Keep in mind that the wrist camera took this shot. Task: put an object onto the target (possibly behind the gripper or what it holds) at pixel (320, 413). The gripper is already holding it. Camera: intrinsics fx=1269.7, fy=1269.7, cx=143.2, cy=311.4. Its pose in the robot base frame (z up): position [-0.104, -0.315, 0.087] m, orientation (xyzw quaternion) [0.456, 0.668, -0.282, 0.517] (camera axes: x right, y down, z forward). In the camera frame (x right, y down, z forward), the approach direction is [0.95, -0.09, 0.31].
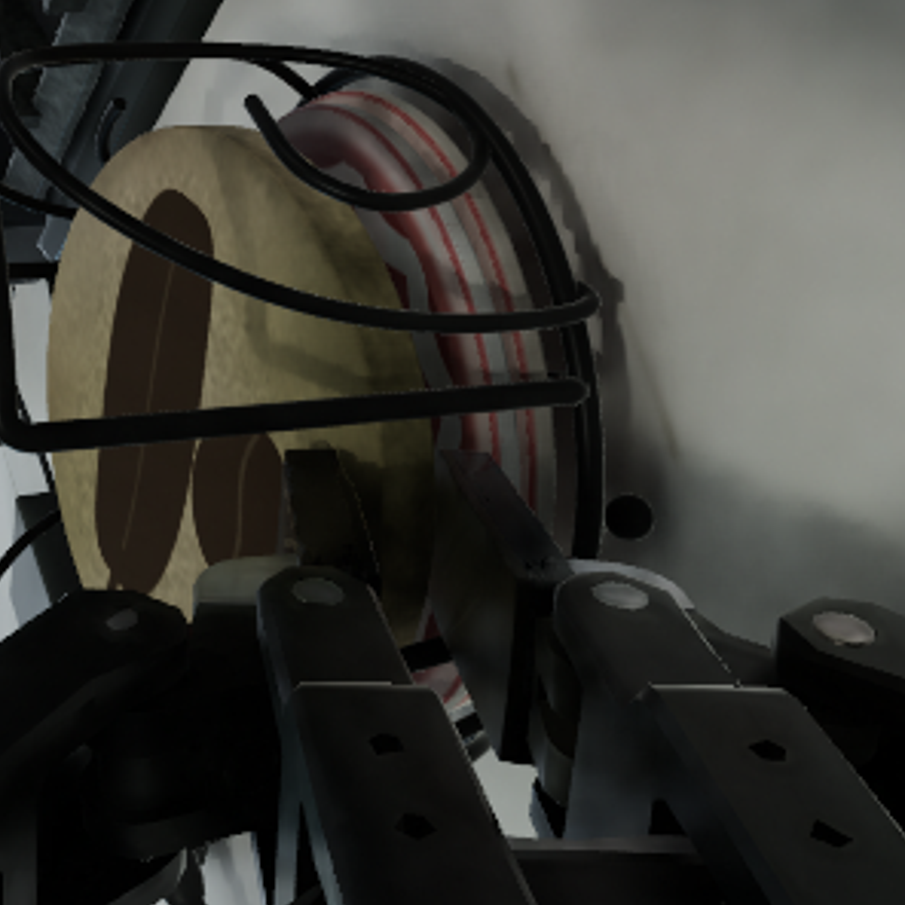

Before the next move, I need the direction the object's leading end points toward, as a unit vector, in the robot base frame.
[0.10, -0.17, -0.98]
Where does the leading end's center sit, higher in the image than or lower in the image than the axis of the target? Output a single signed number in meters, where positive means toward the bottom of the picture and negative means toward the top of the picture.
0.0014
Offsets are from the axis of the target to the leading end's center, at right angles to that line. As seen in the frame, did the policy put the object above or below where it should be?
Below
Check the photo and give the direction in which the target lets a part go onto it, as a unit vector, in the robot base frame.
[0.00, 0.00, -1.00]
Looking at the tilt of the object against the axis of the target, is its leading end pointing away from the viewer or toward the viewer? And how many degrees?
11° away
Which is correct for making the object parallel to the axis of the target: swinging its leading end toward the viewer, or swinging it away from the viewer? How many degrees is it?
11° toward
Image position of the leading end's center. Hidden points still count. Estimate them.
(227, 434)
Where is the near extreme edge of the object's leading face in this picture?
(432, 408)
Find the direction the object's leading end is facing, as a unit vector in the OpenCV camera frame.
[0.87, -0.07, 0.48]
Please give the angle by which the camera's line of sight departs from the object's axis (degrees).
58
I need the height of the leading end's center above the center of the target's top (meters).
0.0167
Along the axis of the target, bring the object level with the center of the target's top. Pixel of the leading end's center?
(321, 422)
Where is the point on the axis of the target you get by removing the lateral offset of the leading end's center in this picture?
(226, 425)
